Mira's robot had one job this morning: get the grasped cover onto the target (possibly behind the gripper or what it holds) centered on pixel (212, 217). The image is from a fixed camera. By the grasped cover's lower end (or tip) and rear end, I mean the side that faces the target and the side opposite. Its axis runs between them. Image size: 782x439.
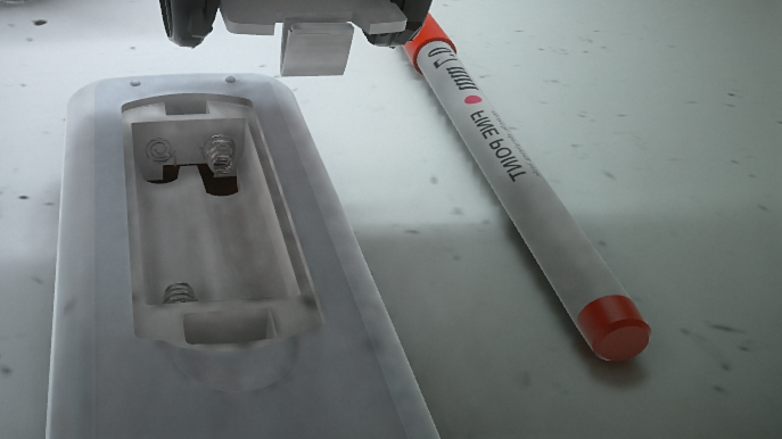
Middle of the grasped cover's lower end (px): (311, 74)
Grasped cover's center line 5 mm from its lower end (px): (316, 43)
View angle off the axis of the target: 53°
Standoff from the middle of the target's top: 25 mm
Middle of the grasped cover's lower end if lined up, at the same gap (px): (215, 74)
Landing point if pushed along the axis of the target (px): (299, 217)
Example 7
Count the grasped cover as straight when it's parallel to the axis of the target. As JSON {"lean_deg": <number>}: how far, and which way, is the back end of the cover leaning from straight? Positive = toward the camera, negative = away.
{"lean_deg": 3}
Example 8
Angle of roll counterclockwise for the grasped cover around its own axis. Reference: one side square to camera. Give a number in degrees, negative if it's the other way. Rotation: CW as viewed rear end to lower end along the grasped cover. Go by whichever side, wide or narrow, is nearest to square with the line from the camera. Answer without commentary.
19
